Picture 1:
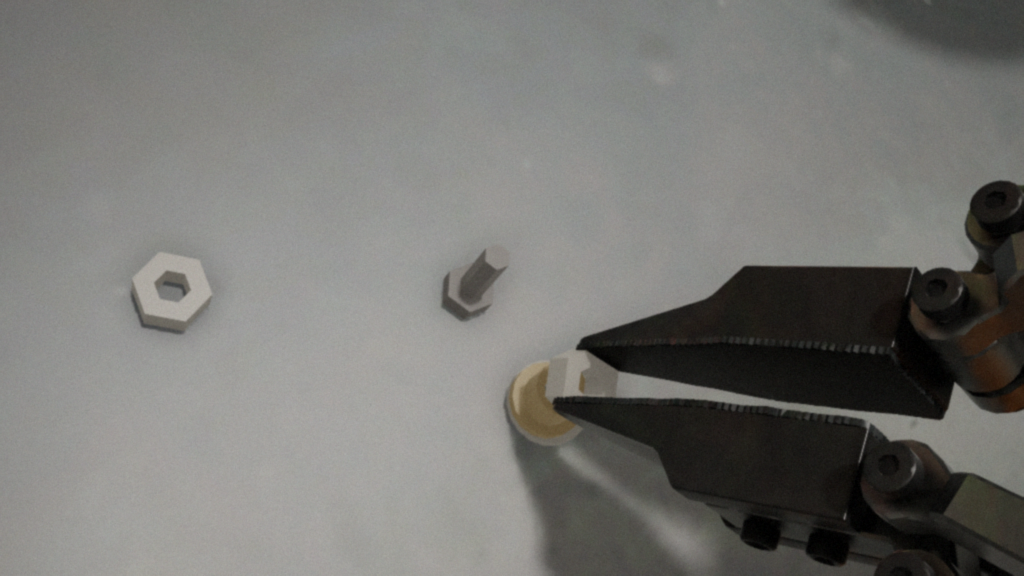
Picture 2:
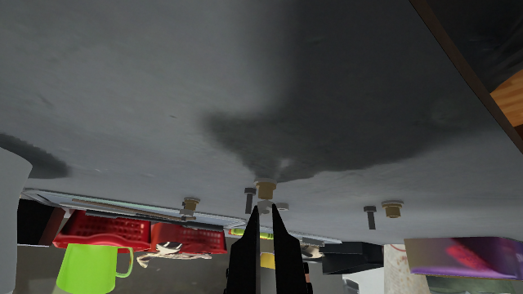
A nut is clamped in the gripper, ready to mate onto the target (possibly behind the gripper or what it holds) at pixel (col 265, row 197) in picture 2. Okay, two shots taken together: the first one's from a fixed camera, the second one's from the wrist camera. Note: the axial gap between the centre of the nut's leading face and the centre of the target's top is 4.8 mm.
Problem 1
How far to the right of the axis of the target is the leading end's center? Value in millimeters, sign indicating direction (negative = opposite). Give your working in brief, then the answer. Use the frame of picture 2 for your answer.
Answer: Leading end at (265, 205), target at (265, 197)
Gap along the axis ≈ 4.8 mm
Pushed straight on, it lands at (265, 197)
Its miss has a component of 0.5 px right
Scale that way ≈ 1.49 px/mm
Offset = 0.5 / 1.49 = 0.3 mm
Final answer: 0.3

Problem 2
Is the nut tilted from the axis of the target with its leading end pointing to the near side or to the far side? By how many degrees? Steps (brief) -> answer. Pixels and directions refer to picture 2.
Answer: If it were straight, the nut would be seen about 78° from end-on
It's seen about 58° from end-on
Its tail end leans 78 - 58 = 20° to the near side, so its leading end points to the far side
Final answer: Far side, 20 degrees

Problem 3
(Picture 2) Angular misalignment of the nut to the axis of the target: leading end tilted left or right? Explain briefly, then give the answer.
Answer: Leading end at (265, 205)
10 mm back along its center line: (265, 218)
If it were straight, that would be at (264, 220)
The difference has a component of 1.5 px right
At about 1.57 px/mm, that's 1.5 / 1.57 = 1.0 mm
Its tail end leans asin(1.0 / 10) = 6° that way, so its leading end points left
Final answer: Left
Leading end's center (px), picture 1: (573, 383)
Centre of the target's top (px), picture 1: (563, 388)
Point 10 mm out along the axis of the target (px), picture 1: (585, 372)
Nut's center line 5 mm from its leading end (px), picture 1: (591, 383)
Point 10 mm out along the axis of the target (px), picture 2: (264, 213)
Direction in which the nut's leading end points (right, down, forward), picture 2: [-0.03, -0.69, 0.72]
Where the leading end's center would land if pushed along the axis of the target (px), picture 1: (562, 390)

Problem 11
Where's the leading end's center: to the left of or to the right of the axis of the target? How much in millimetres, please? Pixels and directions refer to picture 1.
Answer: Left, 0.1 mm
